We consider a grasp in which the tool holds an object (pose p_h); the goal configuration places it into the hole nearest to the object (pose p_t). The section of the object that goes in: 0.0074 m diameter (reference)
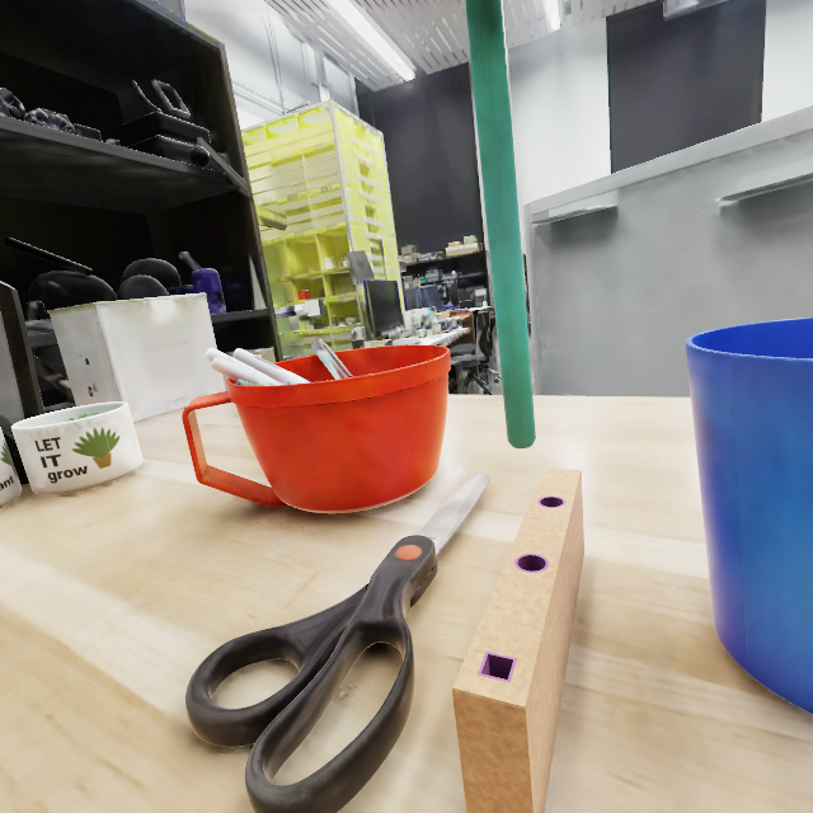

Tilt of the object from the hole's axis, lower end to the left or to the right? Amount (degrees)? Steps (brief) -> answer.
Lower end at (522, 444)
50 mm back along its center line: (505, 247)
If it were straight, that would be at (508, 247)
The difference has a component of 3.5 px to the left
At about 4.36 px/mm, that's 3.5 / 4.36 = 0.8 mm
Its upper end leans asin(0.8 / 50) = 1° that way, so its lower end points to the right
Answer: right, 1°
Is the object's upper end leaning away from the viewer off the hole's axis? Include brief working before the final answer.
If it were straight, the object would be seen about 71° from end-on
It's seen about 67° from end-on
Its upper end leans 71 - 67 = 4° toward the viewer, so its lower end points away from the viewer
Answer: no
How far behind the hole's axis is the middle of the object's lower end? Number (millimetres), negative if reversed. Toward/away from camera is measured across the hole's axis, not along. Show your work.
Lower end at (522, 444), hole at (531, 563)
Gap along the axis ≈ 37.1 mm
Pushed straight in, it lands at (530, 568)
Its miss has a component of 5.6 px toward the viewer
Scale that way ≈ 2.02 px/mm
Offset = 5.6 / 2.02 = 2.8 mm
Answer: -2.8
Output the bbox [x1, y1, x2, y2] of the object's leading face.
[508, 439, 536, 450]
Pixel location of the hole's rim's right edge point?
(546, 563)
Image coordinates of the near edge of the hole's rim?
(532, 571)
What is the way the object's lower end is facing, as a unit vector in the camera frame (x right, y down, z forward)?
[0.15, 0.95, 0.29]
